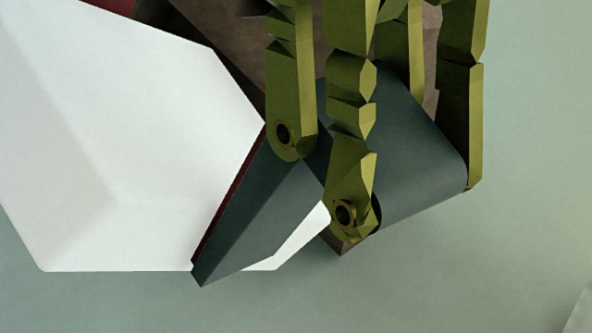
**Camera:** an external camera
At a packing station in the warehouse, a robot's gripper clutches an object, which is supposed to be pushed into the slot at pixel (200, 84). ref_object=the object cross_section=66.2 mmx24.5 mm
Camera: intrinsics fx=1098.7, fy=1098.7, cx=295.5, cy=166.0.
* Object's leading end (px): (242, 156)
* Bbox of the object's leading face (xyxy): [156, 46, 336, 272]
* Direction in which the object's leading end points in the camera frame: [0.43, 0.08, 0.90]
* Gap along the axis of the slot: 7.0 mm
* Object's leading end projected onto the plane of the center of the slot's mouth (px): (257, 153)

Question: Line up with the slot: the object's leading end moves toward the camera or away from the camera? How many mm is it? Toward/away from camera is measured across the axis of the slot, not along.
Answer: Away, 17.5 mm

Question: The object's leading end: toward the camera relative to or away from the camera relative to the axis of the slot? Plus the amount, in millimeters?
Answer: Toward, 17.5 mm

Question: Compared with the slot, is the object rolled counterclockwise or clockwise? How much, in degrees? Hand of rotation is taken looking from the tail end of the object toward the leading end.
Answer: Clockwise, 10°

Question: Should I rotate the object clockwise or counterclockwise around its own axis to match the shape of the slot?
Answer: Counterclockwise

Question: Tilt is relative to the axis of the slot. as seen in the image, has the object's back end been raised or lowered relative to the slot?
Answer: it's been raised.

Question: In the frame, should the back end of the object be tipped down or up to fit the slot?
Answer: down

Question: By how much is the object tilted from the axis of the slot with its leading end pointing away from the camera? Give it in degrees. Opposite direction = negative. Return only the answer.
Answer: 14
